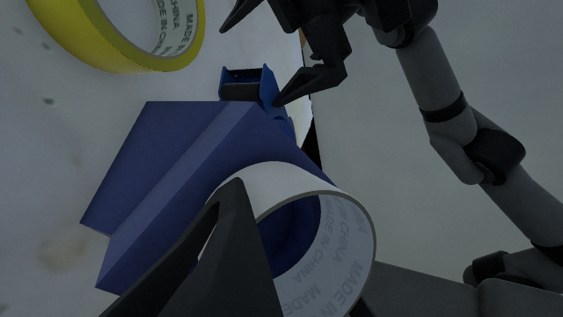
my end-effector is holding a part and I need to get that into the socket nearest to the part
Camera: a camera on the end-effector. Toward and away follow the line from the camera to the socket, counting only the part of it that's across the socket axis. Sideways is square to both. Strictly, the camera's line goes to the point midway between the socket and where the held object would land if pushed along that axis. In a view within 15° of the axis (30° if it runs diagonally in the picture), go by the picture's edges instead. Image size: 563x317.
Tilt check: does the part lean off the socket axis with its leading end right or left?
right
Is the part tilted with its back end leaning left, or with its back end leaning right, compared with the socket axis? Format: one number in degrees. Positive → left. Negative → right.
+2
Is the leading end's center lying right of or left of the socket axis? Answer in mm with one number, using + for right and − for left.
+9
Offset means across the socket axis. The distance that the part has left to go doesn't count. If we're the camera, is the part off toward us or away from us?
toward us
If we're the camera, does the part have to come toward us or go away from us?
away from us
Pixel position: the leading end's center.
(267, 227)
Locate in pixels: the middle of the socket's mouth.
(258, 241)
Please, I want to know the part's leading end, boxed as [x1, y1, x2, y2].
[195, 161, 323, 287]
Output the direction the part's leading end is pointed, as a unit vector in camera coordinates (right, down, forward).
[-0.42, -0.23, 0.87]
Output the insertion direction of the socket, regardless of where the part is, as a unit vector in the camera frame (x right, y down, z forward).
[-0.45, -0.22, 0.87]
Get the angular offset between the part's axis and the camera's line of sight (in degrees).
37°
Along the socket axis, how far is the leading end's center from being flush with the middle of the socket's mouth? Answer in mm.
3 mm
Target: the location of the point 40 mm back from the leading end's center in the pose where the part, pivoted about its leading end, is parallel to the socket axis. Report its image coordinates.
(302, 268)
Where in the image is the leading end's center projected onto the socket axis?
(260, 244)
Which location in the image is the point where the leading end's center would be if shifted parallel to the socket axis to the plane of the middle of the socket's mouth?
(264, 224)
